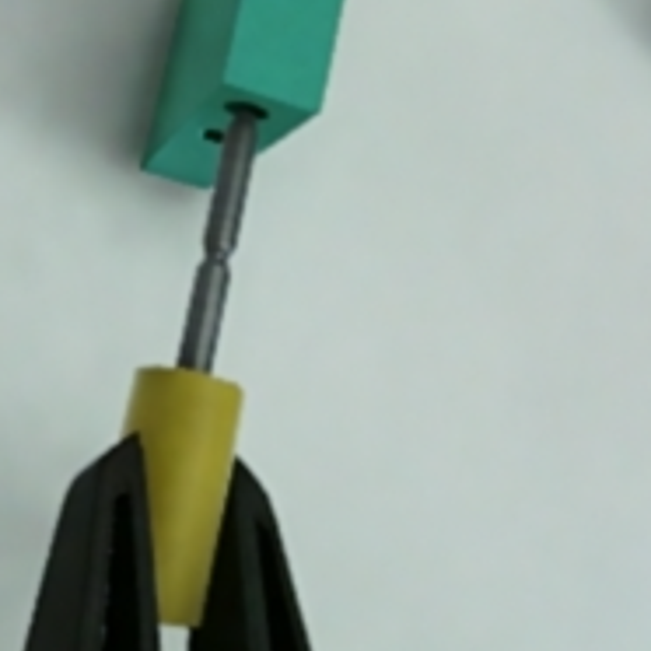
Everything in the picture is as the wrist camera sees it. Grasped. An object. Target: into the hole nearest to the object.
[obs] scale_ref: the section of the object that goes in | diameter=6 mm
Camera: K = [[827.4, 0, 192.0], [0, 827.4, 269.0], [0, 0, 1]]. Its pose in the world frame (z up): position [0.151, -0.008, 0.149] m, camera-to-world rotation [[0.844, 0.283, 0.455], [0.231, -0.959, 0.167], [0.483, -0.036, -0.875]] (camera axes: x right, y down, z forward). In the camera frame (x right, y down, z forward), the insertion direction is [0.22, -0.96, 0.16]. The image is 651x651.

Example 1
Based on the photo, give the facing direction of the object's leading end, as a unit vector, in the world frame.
[0.03, 0.99, -0.11]
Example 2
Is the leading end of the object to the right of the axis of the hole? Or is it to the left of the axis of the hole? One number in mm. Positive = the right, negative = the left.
0.1
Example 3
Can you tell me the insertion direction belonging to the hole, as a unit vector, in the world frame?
[-0.01, 1.00, 0.00]
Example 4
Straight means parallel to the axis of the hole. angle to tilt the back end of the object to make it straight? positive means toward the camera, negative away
-7.0°
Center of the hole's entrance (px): (246, 110)
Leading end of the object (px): (245, 114)
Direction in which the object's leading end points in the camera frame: [0.20, -0.94, 0.28]
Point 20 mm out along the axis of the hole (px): (222, 218)
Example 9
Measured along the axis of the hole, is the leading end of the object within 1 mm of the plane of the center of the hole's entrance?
Yes
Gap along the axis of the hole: 1.0 mm
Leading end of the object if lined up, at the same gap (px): (245, 116)
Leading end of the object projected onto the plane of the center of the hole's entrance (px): (247, 109)
